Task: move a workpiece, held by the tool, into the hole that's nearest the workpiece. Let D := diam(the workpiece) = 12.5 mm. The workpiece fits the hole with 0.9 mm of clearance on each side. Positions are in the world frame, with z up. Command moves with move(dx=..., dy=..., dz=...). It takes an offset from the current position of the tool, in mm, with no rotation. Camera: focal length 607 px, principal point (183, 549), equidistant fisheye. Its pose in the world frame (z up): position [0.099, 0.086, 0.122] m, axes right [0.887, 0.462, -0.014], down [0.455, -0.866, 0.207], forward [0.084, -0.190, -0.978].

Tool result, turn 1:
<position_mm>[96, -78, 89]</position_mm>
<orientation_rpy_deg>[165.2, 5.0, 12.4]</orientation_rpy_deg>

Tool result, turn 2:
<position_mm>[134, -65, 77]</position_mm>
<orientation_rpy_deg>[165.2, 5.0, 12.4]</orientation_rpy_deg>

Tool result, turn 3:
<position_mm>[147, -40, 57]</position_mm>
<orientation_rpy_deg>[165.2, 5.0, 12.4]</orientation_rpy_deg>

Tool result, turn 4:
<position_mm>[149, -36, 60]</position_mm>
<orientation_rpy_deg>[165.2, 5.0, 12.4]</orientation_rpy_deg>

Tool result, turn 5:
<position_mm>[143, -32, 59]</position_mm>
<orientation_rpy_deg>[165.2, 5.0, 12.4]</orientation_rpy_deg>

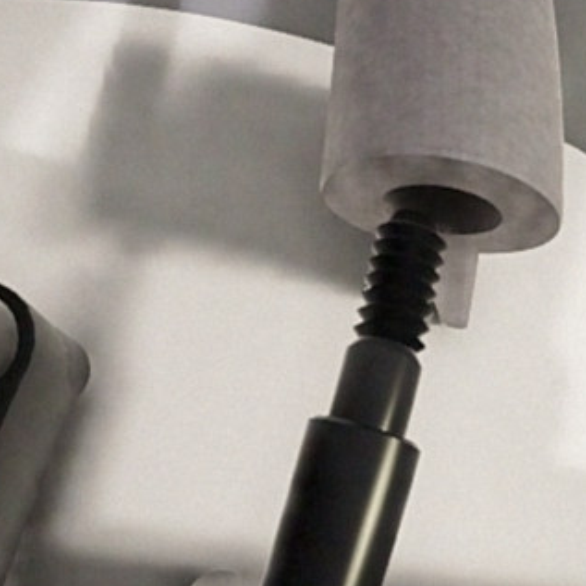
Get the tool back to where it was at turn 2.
move(dx=-9, dy=-33, dz=18)
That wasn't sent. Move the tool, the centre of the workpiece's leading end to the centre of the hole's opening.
move(dx=2, dy=4, dz=-1)
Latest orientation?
[165.2, 5.0, 12.4]
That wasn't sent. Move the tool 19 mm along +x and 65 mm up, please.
move(dx=19, dy=0, dz=65)
